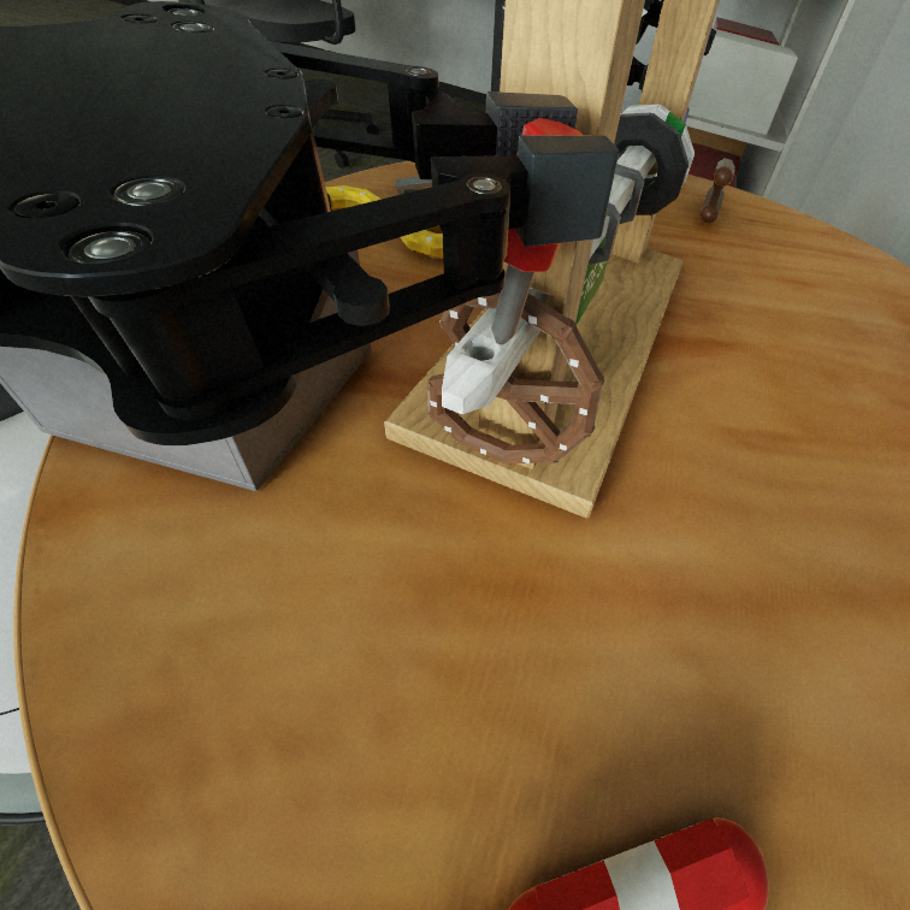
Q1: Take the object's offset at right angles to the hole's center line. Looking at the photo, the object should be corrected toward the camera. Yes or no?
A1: No
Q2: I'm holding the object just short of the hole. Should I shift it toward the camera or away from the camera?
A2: I should shift it away from the camera.
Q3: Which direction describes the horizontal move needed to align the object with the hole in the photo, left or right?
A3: Left
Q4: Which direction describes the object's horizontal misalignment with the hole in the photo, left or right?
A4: Right
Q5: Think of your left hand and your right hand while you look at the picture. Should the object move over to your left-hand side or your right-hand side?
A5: It should move over to the left-hand side.
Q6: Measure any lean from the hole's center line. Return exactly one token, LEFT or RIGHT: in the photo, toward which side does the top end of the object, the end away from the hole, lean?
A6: RIGHT
